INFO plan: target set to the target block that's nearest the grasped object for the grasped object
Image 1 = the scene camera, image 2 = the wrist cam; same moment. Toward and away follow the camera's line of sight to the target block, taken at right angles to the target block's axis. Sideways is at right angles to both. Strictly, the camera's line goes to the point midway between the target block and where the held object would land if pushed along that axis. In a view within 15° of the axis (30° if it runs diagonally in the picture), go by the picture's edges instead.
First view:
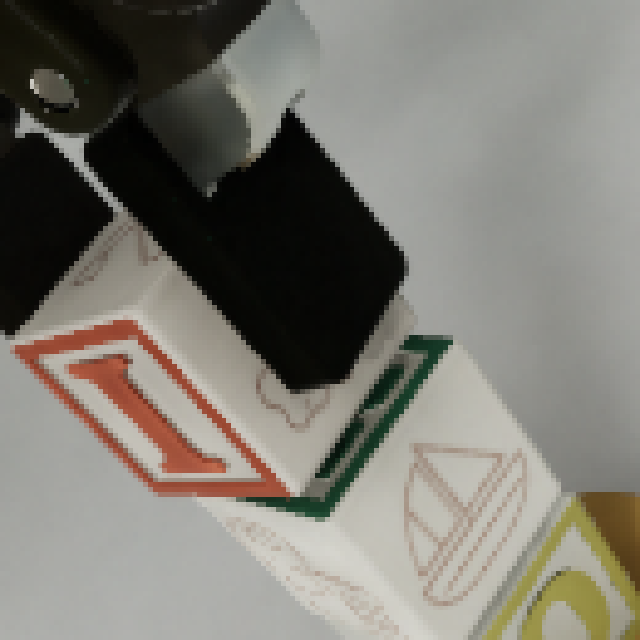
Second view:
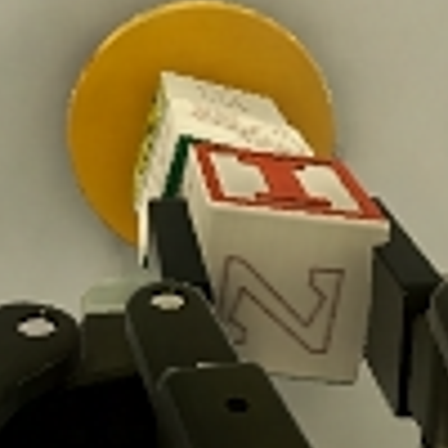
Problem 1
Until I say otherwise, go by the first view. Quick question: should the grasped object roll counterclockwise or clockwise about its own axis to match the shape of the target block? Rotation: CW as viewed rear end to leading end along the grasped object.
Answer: Clockwise
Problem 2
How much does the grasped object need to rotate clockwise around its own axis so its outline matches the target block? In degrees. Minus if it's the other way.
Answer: 7
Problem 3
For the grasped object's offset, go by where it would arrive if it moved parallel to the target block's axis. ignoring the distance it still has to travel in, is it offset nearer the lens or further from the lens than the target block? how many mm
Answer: further from the lens, 3 mm
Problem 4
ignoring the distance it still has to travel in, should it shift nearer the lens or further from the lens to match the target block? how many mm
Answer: nearer the lens, 3 mm
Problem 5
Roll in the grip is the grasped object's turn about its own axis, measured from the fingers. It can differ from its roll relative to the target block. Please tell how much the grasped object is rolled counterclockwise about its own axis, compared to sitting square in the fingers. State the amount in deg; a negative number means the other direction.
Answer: -8
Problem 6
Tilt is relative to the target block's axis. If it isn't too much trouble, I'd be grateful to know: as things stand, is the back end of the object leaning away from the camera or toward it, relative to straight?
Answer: Away
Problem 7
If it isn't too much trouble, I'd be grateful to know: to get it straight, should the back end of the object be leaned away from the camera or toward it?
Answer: Toward
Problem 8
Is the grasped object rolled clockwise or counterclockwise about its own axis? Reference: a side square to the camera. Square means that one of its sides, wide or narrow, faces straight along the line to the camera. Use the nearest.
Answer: Counterclockwise
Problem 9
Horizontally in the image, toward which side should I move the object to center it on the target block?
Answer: The right.
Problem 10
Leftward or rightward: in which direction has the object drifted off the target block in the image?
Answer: Leftward
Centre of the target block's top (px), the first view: [315, 413]
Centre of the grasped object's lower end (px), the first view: [285, 411]
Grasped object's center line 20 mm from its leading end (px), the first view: [188, 300]
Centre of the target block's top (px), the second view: [231, 220]
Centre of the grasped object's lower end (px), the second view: [253, 222]
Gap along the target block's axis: 1 mm
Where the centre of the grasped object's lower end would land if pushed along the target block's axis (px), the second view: [252, 219]
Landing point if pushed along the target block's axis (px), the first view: [291, 417]
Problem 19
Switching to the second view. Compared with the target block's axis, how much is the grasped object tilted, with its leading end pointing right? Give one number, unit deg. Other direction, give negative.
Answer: -1
